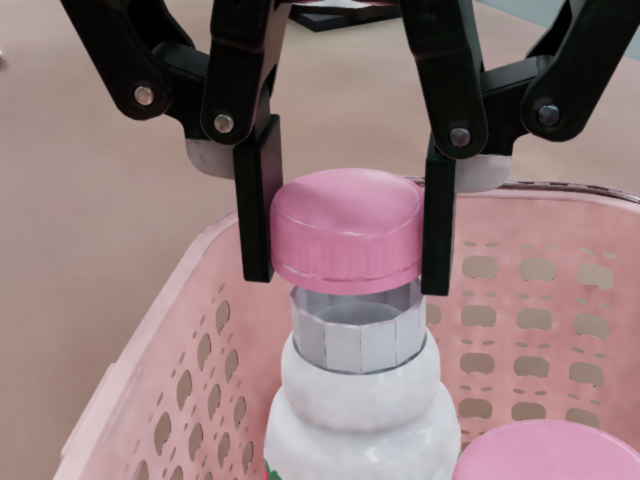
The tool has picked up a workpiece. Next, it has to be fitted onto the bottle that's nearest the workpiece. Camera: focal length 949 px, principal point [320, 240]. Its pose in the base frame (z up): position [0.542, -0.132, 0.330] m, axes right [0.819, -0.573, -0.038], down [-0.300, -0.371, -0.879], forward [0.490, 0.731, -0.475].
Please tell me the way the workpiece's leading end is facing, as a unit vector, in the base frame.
[-0.02, -0.01, -1.00]
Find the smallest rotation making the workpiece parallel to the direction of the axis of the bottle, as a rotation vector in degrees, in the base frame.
[1, -1, 0]
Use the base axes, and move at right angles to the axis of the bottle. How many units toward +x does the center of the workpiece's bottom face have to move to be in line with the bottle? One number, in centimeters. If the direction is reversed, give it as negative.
-0.05
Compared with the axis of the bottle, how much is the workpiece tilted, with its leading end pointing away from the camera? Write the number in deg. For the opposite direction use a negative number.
-1.4
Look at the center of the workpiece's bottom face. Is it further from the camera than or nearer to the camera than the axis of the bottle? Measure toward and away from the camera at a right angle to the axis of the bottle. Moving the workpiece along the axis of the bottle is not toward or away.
Further
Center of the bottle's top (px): [357, 290]
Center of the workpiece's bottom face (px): [350, 255]
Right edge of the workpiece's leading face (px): [429, 253]
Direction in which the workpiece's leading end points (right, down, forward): [0.03, 0.89, 0.45]
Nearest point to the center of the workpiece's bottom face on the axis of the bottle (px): [356, 260]
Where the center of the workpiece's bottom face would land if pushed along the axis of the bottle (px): [351, 284]
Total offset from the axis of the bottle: 0.35 cm
